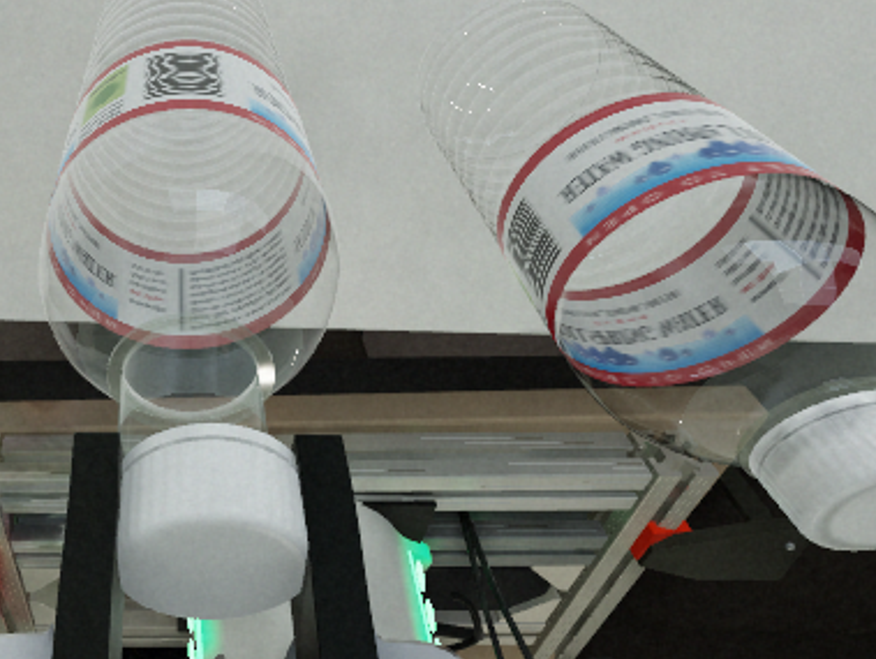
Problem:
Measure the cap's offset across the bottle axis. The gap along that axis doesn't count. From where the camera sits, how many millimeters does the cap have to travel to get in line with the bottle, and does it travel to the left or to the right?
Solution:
2 mm, to the left

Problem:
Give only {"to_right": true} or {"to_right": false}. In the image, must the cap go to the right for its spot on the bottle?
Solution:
{"to_right": false}

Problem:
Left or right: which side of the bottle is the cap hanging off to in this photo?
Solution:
right
